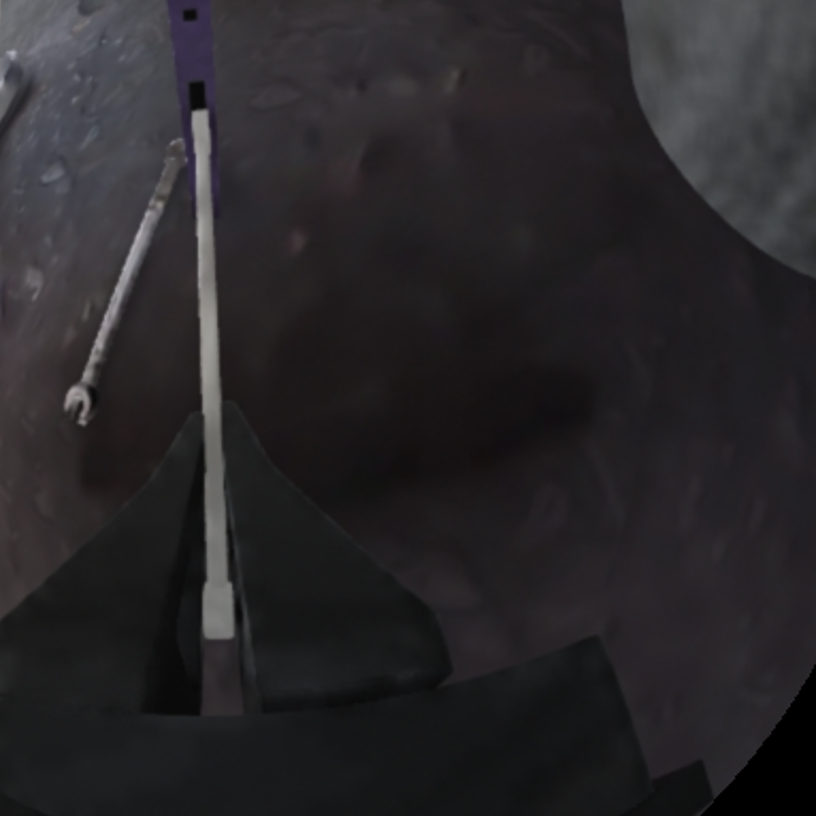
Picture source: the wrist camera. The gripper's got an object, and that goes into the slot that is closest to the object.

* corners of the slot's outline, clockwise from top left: (187, 82), (204, 81), (206, 115), (190, 116)
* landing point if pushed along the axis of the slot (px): (200, 107)

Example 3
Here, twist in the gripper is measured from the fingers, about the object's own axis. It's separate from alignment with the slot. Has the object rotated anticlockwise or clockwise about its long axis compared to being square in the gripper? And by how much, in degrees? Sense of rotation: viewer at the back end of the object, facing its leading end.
anticlockwise, 1.3°

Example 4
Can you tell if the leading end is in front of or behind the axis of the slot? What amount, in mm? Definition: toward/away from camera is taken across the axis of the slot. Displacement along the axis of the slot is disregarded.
behind, 4.0 mm

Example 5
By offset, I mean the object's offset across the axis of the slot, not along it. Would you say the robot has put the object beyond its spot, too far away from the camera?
Yes

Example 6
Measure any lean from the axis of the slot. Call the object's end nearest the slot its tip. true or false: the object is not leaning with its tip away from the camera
false

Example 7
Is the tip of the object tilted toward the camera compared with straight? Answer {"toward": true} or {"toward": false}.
{"toward": false}
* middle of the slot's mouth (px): (197, 99)

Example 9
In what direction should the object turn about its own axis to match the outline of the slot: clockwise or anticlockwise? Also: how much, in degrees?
clockwise, 1.6°
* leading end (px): (201, 118)
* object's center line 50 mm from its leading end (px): (205, 231)
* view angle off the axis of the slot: 39.2°
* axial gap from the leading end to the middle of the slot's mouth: 5.9 mm
